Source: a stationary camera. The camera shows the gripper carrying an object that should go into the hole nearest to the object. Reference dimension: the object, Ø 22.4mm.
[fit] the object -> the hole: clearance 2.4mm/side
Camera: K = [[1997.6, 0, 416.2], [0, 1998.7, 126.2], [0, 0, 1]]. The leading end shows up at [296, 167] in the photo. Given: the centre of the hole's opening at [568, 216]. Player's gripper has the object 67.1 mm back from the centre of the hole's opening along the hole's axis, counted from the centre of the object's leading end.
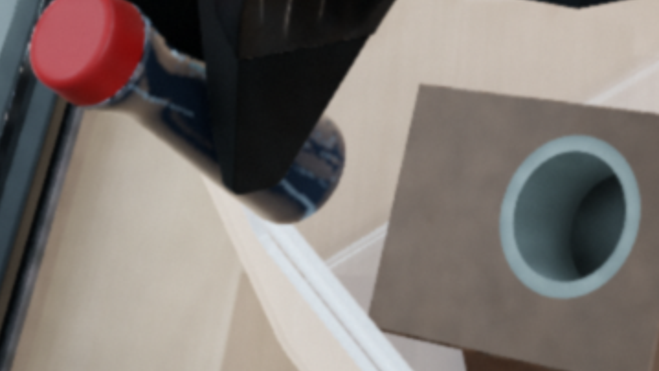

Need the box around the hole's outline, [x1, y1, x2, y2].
[513, 151, 625, 281]
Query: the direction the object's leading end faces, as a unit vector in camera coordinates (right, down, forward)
[0.53, 0.35, 0.77]
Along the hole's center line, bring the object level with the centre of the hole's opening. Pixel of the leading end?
[502, 229]
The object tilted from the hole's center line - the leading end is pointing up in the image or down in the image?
Down
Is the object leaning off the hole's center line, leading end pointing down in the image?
Yes
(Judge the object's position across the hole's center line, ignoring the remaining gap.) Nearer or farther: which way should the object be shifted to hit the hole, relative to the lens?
Nearer
